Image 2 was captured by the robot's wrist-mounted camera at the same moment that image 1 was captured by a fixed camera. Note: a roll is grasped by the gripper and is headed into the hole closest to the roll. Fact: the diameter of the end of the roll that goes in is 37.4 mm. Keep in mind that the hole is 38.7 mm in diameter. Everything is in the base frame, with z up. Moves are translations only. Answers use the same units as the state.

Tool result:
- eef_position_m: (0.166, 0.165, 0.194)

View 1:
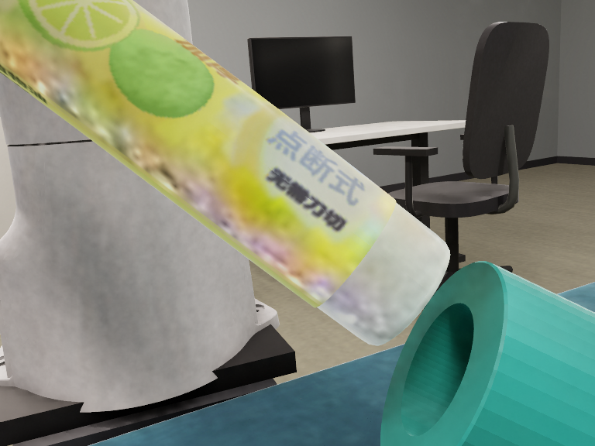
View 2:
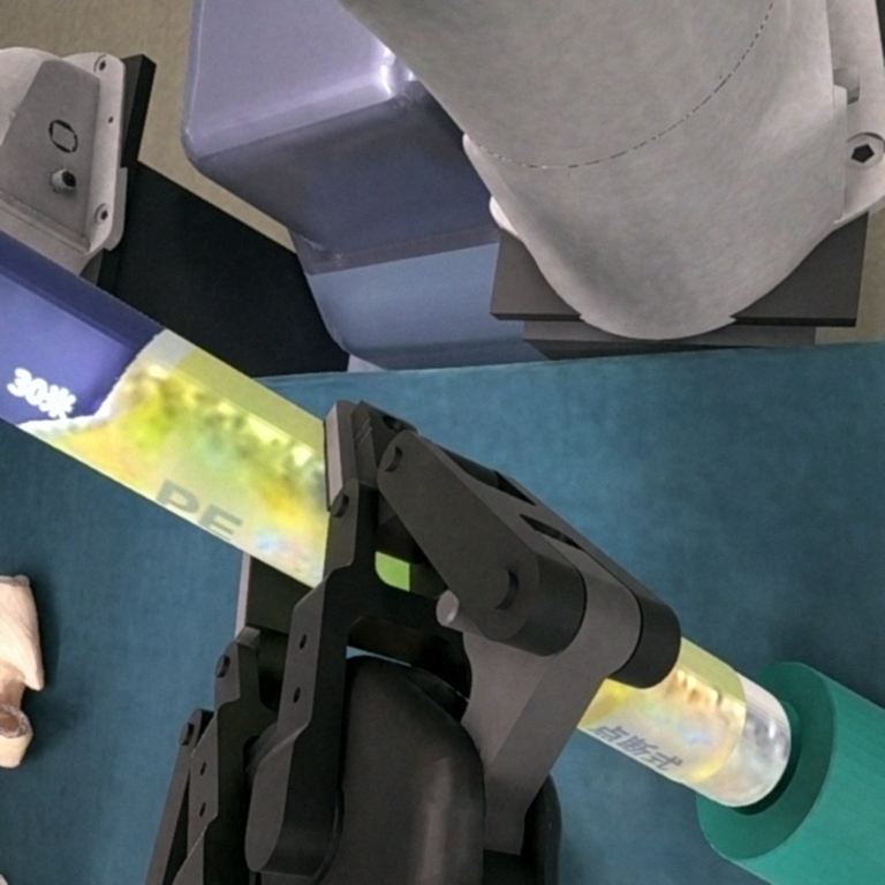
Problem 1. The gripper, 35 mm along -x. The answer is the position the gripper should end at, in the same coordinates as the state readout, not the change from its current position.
(0.131, 0.165, 0.194)
